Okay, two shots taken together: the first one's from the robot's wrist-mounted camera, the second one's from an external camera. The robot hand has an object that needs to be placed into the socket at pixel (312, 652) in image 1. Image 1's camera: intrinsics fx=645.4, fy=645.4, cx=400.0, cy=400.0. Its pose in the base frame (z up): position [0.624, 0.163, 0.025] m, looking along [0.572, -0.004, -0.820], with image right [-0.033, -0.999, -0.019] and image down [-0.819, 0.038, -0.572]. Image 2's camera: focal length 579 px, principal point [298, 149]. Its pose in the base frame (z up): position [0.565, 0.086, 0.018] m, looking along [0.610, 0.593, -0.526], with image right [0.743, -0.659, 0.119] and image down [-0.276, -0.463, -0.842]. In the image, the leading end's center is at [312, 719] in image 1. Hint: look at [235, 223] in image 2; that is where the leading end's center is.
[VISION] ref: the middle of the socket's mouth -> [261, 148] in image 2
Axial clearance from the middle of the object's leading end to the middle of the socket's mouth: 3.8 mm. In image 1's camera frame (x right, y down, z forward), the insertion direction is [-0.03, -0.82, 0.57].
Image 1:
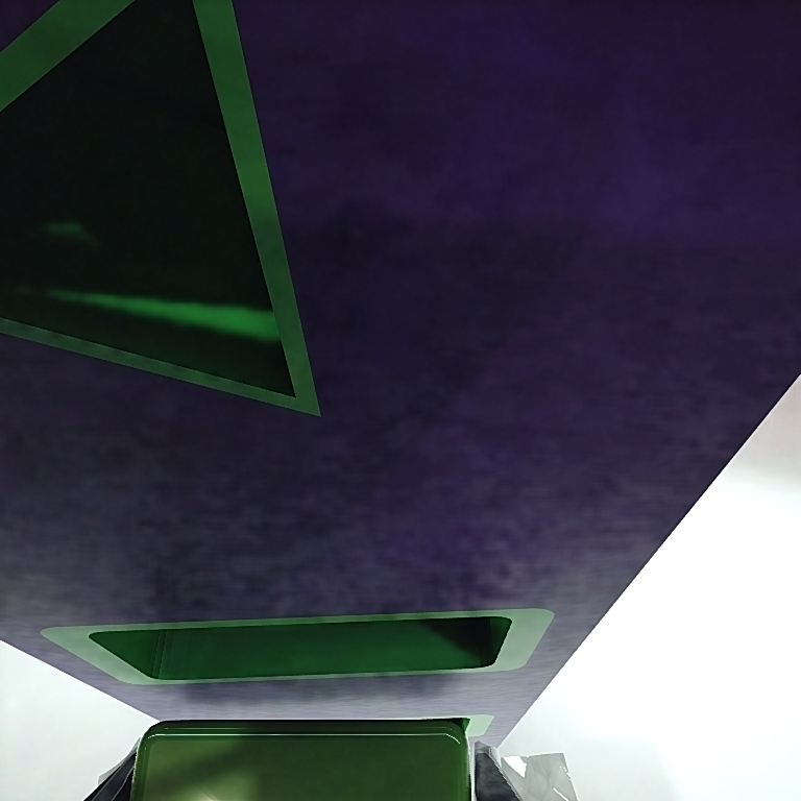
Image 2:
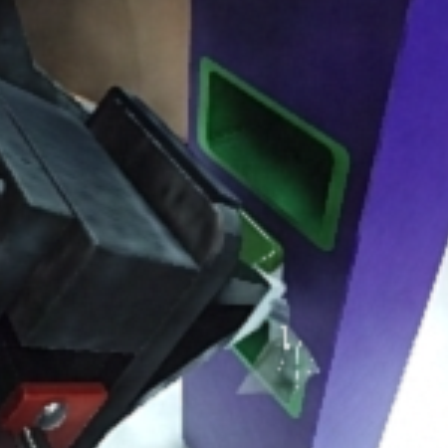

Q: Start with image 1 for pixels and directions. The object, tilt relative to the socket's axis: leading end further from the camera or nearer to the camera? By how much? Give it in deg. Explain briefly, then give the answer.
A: If it were straight, the object would be seen about 81° from end-on
It's seen about 90° from end-on
Its tail end leans 90 - 81 = 9° further from the camera, so its leading end points nearer to the camera
So: nearer, 9°
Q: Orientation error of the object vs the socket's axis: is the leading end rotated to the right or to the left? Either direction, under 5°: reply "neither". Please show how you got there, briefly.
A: Leading end at [312, 719]
10 mm back along its center line: [307, 799]
If it were straight, that would be at [308, 799]
The difference has a component of 1.0 px to the left
At about 7.22 px/mm, that's 1.0 / 7.22 = 0.1 mm
Its tail end leans asin(0.1 / 10) = 1° that way, so its leading end points to the right
So: neither
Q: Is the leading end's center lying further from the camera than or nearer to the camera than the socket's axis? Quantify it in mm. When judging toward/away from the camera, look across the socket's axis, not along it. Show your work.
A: Image 1: leading end at [312, 719], socket at [312, 652]
Image 2: leading end at [235, 223], socket at [261, 148]
Let g be the gap along the axis, d the offset away from image 1's camera, and s the offset to the right in image 1
s ≈ 0.3 mm
In image 1 it looks 9.3 mm out along the axis: 0.97 g + 0.24 d = 9.3
In image 2 it looks 16.1 mm across the axis (down is positive): 0.67 d + 0.74 s = 16.1
Solving: g = 3.7 mm, d = 23.7 mm
So: further, 23.7 mm
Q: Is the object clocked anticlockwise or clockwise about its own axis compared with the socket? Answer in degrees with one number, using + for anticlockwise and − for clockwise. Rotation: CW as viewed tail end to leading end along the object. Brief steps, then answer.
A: Across its leading end, its midline runs from [164, 719] to [456, 719]
Matched to the socket, that would run from [167, 719] to [457, 719]
So it's rolled about 3° clockwise
So: -3
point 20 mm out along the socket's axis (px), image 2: [190, 173]
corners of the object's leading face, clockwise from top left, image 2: [189, 149], [287, 247], [285, 302], [195, 204]
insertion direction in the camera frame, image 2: [0.74, -0.28, 0.61]
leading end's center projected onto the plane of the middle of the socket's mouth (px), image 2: [247, 218]
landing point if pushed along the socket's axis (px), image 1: [313, 692]
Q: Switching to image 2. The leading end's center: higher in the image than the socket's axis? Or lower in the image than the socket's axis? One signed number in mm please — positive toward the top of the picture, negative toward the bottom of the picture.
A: -14.9
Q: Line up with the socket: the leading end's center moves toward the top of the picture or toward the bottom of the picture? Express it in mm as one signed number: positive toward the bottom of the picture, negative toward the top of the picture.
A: -14.9
